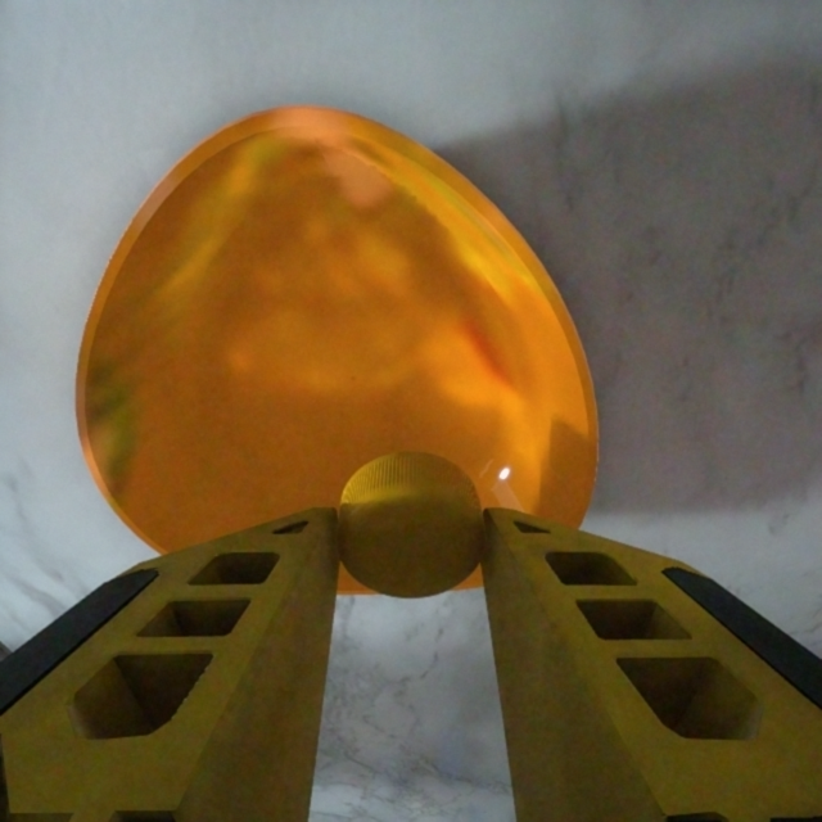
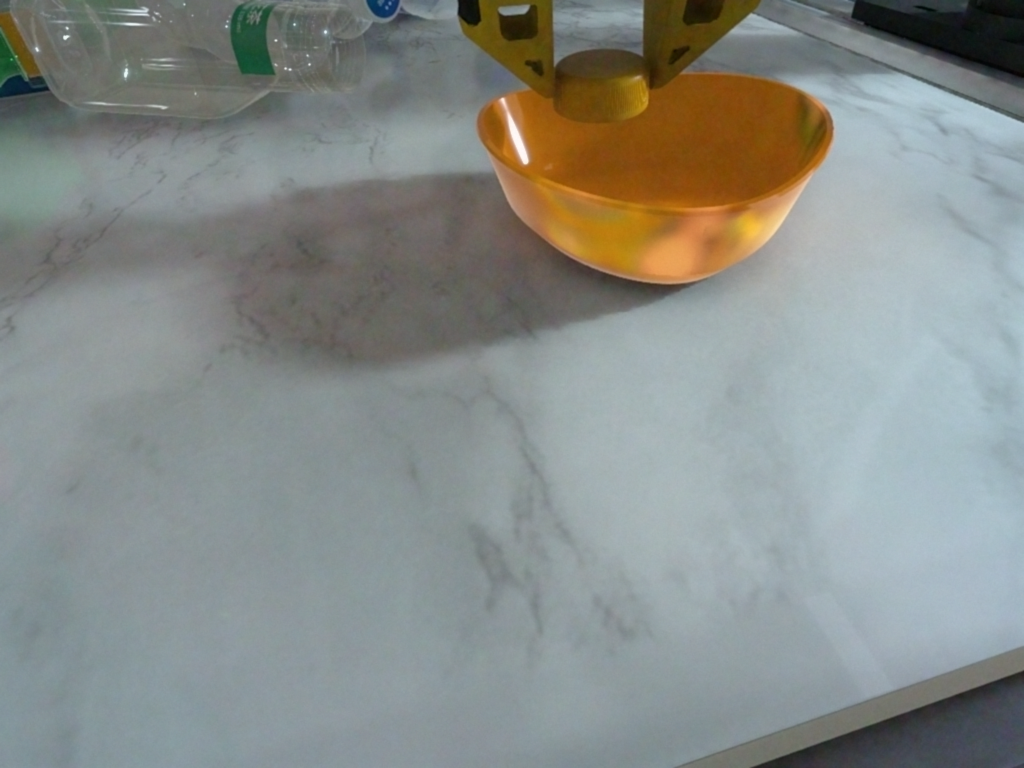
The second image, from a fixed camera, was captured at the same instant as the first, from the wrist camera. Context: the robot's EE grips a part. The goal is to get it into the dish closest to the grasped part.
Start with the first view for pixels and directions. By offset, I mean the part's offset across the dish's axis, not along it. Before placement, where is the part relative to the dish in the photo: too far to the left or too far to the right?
It's too far to the right.

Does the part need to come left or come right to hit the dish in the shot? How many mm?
Left, 13.9 mm

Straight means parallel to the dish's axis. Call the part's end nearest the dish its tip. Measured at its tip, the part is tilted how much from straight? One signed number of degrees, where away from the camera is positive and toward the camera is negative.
+3°

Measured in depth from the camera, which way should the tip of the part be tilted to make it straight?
Toward the camera

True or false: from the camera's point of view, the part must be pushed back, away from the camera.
False

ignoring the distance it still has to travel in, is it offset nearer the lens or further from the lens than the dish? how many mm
further from the lens, 13.4 mm

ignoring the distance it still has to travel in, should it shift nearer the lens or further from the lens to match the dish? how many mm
nearer the lens, 13.4 mm
